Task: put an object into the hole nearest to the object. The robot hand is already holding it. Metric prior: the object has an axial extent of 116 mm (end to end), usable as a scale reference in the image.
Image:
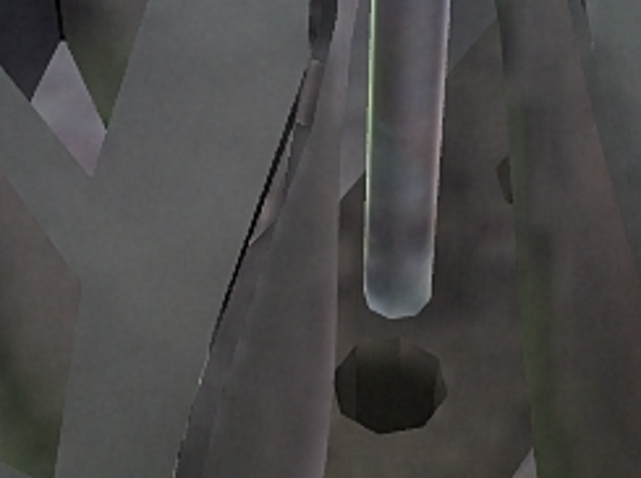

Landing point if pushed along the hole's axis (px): (396, 304)
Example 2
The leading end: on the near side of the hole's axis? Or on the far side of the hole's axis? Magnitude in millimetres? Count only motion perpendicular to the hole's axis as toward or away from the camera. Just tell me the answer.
Far side, 6.8 mm
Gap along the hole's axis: 1.3 mm
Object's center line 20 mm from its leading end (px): (406, 83)
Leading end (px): (396, 293)
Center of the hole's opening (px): (389, 384)
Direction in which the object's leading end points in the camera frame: [-0.07, 0.69, 0.72]
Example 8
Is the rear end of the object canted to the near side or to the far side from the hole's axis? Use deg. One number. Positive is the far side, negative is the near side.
7
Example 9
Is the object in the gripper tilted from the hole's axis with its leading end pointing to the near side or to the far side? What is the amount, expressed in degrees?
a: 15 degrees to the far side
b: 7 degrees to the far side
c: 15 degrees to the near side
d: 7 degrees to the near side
d
